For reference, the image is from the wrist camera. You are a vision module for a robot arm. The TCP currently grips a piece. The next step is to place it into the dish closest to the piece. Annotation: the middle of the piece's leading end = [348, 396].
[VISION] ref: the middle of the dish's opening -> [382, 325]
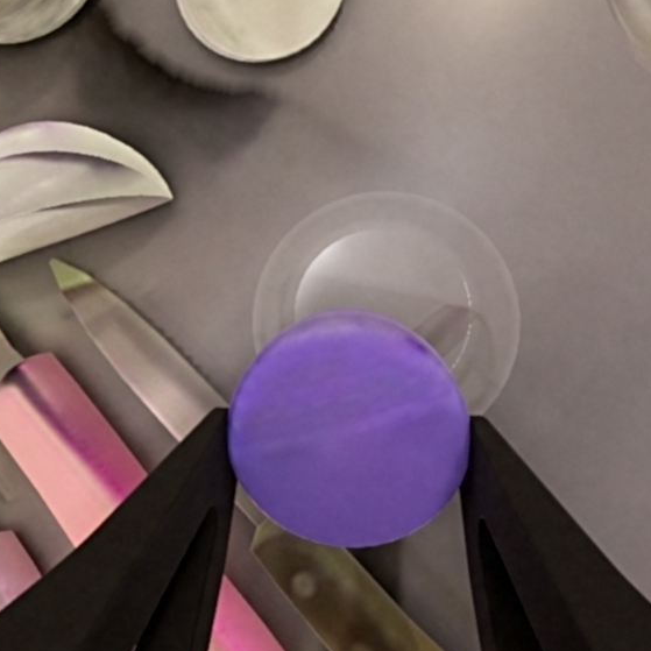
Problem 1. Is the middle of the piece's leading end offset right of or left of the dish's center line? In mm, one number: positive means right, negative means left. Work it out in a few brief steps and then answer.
Leading end at [348, 396], dish at [382, 325]
Gap along the axis ≈ 12.7 mm
Pushed straight in, it lands at [349, 378]
Its miss has a component of 33.1 px left
Scale that way ≈ 4.41 px/mm
Offset = 33.1 / 4.41 = 7.5 mm
Answer: -7.5
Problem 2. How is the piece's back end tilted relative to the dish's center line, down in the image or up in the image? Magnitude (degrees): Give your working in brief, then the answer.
Leading end at [348, 396]
10 mm back along its center line: [347, 419]
If it were straight, that would be at [346, 414]
The difference has a component of 4.4 px down in the image
At about 5.39 px/mm, that's 4.4 / 5.39 = 0.8 mm
Its back end leans asin(0.8 / 10) = 5° that way, so its leading end points up in the image
Answer: 5° down
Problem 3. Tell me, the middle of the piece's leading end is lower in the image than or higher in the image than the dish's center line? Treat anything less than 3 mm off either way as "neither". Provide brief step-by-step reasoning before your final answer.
Leading end at [348, 396], dish at [382, 325]
Gap along the axis ≈ 12.7 mm
Pushed straight in, it lands at [349, 378]
Its miss has a component of 54.4 px down in the image
Scale that way ≈ 4.33 px/mm
Offset = 54.4 / 4.33 = 12.6 mm
Answer: Lower
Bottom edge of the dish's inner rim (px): [381, 447]
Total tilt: 5°
